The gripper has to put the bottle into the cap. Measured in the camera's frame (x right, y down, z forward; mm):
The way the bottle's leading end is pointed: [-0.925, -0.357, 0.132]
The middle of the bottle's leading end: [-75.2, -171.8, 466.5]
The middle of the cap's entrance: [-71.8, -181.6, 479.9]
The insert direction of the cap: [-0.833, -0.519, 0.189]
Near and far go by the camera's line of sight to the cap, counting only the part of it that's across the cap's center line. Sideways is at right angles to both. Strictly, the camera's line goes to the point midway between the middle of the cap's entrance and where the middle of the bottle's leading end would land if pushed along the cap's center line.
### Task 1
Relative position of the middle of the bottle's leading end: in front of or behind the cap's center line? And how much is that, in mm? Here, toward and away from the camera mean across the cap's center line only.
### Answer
In front, 14.9 mm

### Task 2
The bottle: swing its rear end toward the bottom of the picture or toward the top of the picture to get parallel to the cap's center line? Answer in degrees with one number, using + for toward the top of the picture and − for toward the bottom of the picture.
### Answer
-10

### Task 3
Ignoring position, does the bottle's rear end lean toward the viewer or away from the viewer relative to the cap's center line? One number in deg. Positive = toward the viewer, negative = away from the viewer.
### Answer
-6

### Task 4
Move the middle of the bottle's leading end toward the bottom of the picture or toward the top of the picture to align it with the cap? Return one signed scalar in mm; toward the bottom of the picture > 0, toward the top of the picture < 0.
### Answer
-6.7
